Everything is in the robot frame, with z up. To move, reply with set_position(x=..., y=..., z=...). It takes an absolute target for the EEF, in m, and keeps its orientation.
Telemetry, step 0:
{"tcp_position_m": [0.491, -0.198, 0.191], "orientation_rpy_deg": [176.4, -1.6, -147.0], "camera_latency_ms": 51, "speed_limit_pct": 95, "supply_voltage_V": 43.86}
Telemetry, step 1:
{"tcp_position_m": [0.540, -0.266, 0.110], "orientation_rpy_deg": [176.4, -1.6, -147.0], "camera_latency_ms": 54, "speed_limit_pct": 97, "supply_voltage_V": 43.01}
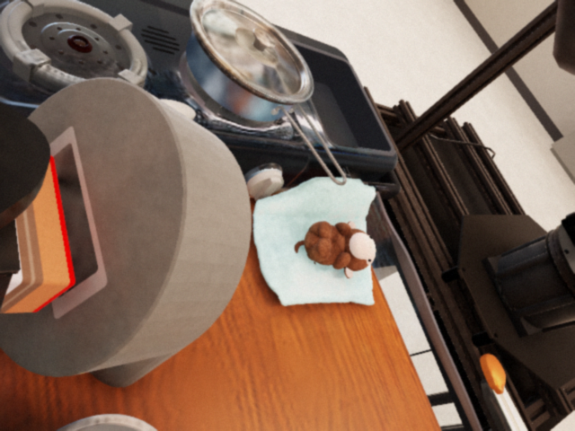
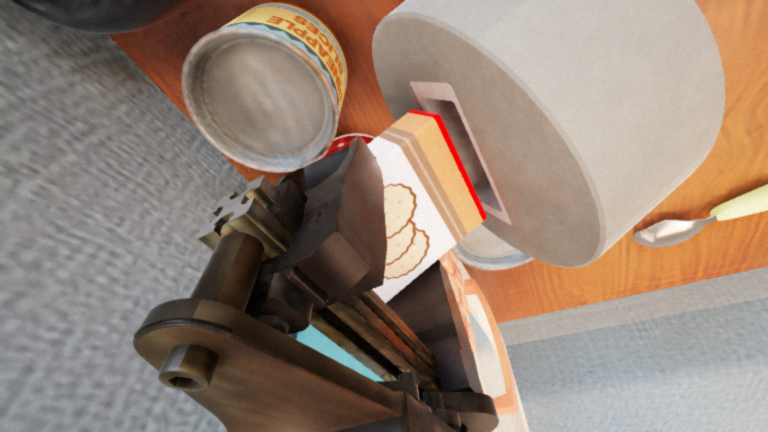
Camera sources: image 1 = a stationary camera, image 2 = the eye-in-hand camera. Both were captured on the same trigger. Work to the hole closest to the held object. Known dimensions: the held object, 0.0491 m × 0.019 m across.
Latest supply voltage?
43.01 V
